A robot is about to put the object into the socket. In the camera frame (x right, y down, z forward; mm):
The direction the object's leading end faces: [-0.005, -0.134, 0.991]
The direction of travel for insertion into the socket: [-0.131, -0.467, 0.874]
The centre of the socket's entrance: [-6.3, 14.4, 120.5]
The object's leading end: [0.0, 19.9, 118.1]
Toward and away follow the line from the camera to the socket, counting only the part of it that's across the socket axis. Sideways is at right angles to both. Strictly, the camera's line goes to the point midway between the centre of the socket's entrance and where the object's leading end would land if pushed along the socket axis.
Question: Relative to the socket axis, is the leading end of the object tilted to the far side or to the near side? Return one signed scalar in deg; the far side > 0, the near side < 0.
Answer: 21
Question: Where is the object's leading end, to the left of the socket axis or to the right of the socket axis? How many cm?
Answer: right, 0.51 cm
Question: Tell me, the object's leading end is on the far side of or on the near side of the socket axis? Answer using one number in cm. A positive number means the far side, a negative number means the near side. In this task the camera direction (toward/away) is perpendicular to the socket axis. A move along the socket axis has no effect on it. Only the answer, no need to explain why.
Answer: 0.45
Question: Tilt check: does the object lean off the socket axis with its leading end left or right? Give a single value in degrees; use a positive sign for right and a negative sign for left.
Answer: 4
